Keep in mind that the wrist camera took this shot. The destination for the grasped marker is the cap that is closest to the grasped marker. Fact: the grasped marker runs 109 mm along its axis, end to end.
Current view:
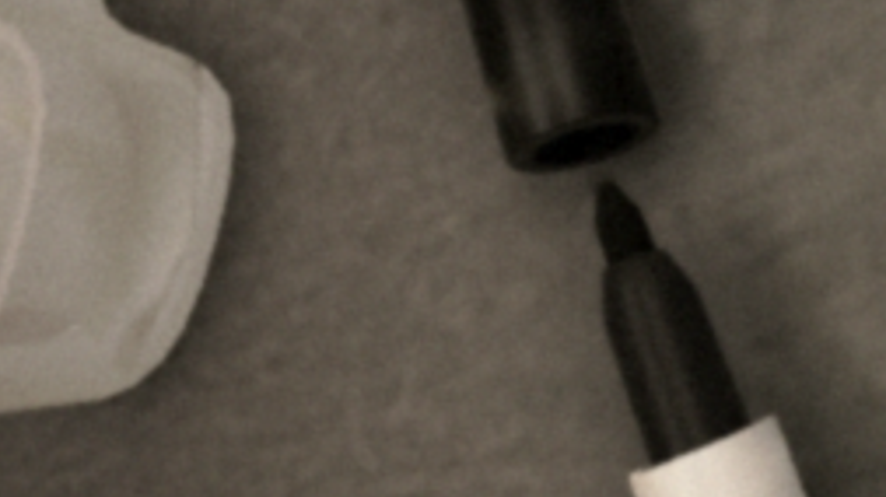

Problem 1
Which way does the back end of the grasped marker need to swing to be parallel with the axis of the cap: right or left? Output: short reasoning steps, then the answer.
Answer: Leading end at (604, 184)
20 mm back along its center line: (692, 409)
If it were straight, that would be at (678, 415)
The difference has a component of 14.7 px right
At about 12.68 px/mm, that's 14.7 / 12.68 = 1.2 mm
Its back end leans asin(1.2 / 20) = 3° that way, so its leading end points left
=> Left
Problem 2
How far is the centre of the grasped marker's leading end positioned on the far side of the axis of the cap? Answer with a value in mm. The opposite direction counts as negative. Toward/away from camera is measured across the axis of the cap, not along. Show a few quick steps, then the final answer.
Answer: Leading end at (604, 184), cap at (586, 145)
Gap along the axis ≈ 6.2 mm
Pushed straight in, it lands at (582, 115)
Its miss has a component of 29.5 px closer to the camera
Scale that way ≈ 3.4 px/mm
Offset = 29.5 / 3.4 = 8.7 mm
=> -8.7
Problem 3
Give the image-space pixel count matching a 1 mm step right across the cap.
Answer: 11.1
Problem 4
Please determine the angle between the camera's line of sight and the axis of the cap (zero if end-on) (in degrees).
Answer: 73 degrees
